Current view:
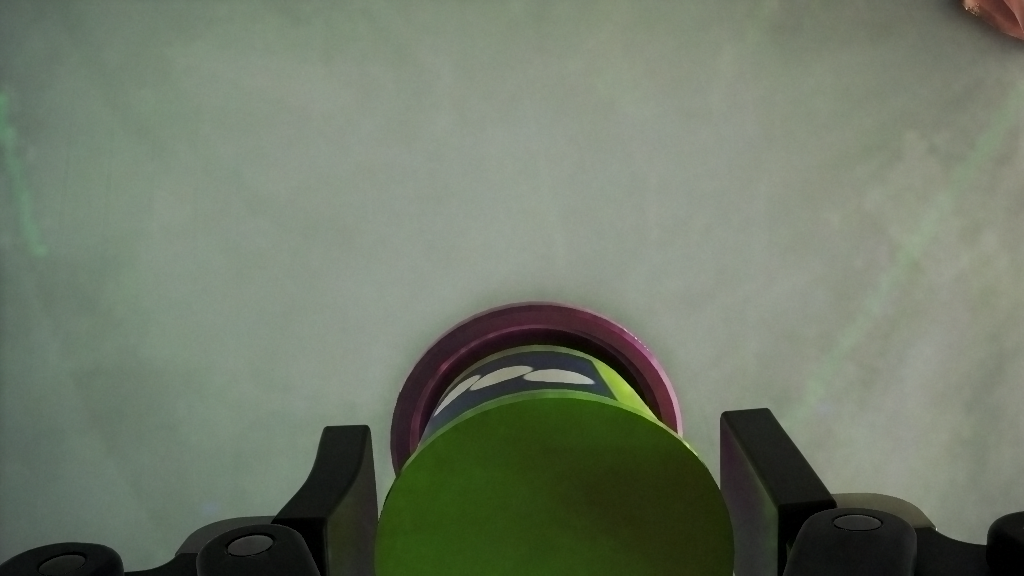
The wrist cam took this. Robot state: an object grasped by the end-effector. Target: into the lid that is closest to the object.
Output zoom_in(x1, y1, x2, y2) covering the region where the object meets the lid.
zoom_in(280, 146, 710, 576)
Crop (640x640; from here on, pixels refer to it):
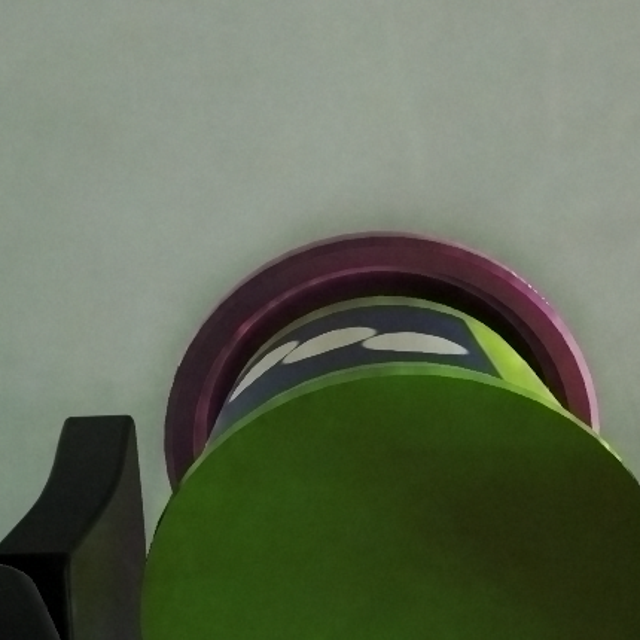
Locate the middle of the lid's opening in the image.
(381, 441)
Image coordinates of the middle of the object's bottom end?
(384, 441)
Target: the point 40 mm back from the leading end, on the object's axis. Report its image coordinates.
(387, 590)
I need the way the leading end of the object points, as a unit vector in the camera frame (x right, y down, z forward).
[0.01, -0.21, 0.98]
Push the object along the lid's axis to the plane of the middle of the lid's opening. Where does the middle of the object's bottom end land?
(383, 434)
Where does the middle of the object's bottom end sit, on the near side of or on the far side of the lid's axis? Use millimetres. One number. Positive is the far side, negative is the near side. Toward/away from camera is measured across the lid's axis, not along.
-0.7
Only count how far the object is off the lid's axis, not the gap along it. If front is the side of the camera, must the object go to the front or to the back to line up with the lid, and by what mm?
To the back, 0.7 mm.
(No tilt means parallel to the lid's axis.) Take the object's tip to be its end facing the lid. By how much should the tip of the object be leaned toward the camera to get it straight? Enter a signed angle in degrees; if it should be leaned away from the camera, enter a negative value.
-3°
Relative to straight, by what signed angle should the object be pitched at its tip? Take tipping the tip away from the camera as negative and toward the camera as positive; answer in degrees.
-3°
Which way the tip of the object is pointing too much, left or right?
It points too much to the right.
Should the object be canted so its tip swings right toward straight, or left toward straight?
Left
